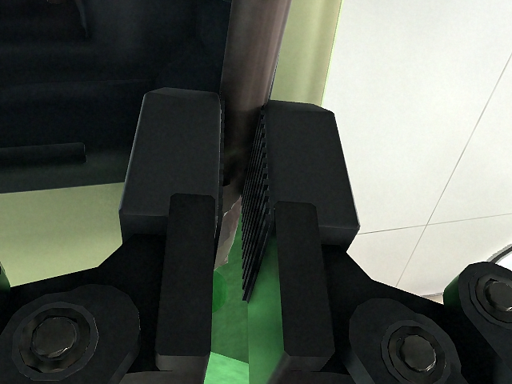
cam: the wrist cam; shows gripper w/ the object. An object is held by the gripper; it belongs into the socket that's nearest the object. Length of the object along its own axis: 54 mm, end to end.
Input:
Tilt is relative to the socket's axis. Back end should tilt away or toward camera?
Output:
away

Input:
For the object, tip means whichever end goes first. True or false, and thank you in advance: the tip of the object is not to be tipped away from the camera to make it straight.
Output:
True

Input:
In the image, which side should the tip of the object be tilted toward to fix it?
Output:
Right

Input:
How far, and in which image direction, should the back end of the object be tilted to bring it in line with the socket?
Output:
4° to the left

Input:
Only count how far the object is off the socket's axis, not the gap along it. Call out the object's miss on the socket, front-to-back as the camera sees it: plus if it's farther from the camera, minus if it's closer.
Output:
+2 mm

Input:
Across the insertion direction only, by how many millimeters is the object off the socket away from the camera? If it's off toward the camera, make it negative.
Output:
+2 mm

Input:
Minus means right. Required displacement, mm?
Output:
2 mm
